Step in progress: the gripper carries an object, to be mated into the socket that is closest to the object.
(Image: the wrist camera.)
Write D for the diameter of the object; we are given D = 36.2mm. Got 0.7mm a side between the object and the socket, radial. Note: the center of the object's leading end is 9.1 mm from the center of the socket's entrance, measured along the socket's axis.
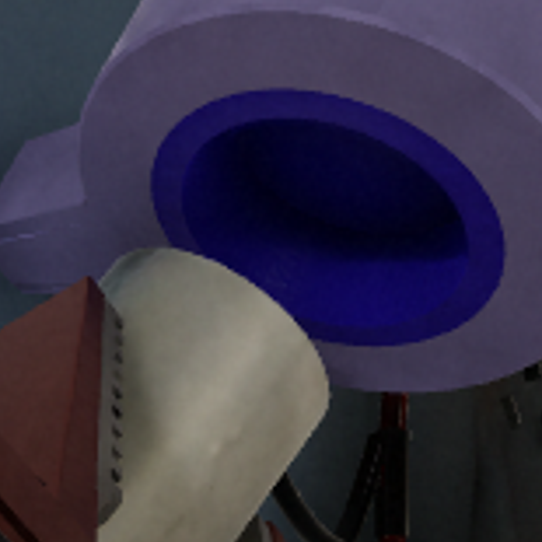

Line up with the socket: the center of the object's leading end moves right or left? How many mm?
right, 6.2 mm
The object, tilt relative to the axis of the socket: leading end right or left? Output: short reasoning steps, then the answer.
Leading end at (216, 342)
20 mm back along its center line: (136, 446)
If it were straight, that would be at (162, 457)
The difference has a component of 28.3 px left
At about 7.44 px/mm, that's 28.3 / 7.44 = 3.8 mm
Its tail end leans asin(3.8 / 20) = 11° that way, so its leading end points right
So: right
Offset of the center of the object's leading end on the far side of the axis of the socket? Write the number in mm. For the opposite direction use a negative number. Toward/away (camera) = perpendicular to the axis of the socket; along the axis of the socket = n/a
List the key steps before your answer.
Leading end at (216, 342), socket at (317, 231)
Gap along the axis ≈ 9.1 mm
Pushed straight in, it lands at (238, 293)
Its miss has a component of 87.2 px to the far side
Scale that way ≈ 4.58 px/mm
Offset = 87.2 / 4.58 = 19.0 mm
So: 19.0
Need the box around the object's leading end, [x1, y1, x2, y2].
[109, 244, 331, 430]
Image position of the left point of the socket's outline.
(183, 175)
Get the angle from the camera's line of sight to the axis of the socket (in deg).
51°
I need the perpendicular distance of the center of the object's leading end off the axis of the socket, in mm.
20.0 mm
